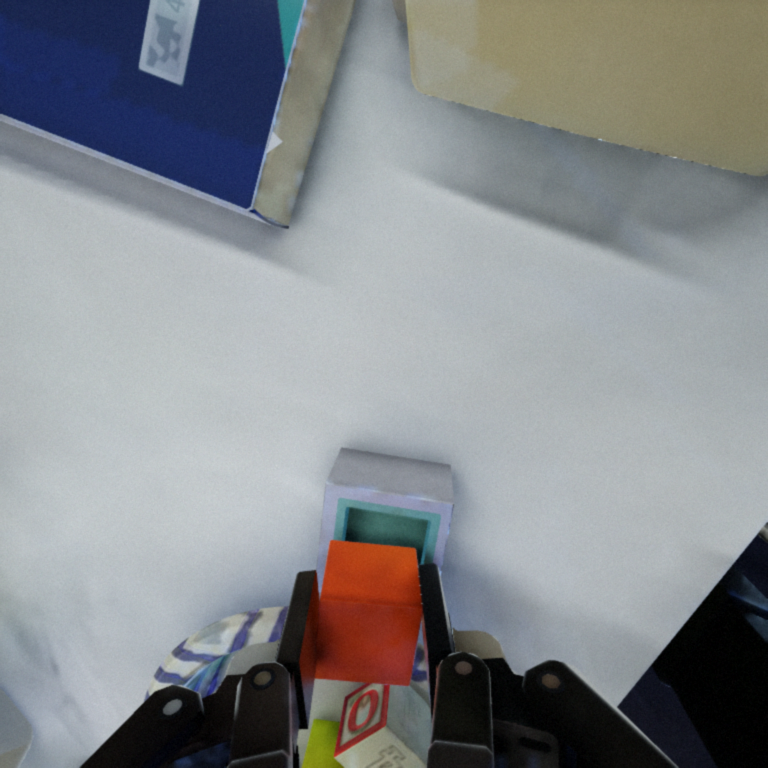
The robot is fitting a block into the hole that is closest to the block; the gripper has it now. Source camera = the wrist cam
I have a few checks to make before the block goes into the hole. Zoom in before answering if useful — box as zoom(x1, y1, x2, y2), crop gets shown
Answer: zoom(220, 410, 480, 670)
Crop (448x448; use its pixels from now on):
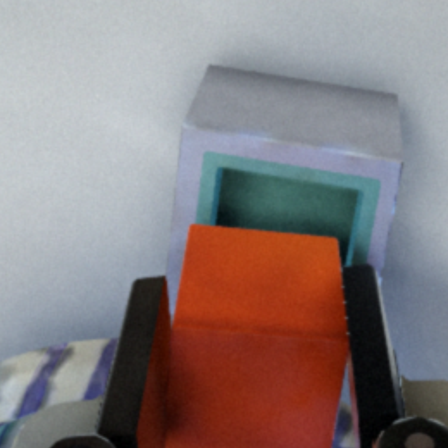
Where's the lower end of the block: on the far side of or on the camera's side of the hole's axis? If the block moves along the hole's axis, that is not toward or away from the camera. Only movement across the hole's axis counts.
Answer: Far side
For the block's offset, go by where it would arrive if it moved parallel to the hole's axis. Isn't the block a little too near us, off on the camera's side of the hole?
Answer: No
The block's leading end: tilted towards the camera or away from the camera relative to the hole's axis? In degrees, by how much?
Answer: Towards, 1 degree
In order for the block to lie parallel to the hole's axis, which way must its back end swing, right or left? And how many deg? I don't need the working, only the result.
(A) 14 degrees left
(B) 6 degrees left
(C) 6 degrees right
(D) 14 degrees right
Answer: B
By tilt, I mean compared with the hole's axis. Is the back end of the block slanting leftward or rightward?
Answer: It slants rightward.
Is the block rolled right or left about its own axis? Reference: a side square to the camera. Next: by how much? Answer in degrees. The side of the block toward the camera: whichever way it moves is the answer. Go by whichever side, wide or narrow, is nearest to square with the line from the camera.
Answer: Right, 5 degrees
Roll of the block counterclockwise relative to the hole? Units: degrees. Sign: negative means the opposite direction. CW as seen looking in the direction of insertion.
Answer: 1
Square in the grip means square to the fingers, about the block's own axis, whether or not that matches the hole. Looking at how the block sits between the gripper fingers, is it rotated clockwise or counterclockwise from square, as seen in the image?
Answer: Clockwise
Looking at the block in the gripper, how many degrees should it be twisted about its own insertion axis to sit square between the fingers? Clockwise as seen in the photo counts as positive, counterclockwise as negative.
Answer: -10°
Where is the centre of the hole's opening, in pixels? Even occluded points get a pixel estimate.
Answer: [280, 241]
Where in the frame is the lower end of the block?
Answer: [255, 290]
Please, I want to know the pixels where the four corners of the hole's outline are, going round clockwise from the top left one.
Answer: [217, 166], [364, 190], [342, 314], [201, 289]
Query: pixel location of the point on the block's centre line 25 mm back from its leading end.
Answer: [253, 384]
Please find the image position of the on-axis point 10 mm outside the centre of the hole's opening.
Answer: [276, 270]
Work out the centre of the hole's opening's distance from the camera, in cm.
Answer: 18.8 cm
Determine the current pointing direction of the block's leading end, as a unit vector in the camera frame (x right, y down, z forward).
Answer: [-0.01, -0.28, 0.96]
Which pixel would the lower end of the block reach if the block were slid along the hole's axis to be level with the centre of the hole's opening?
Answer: [260, 267]
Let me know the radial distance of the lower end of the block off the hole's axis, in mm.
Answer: 7.9 mm
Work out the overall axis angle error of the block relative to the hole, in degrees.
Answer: 6 degrees
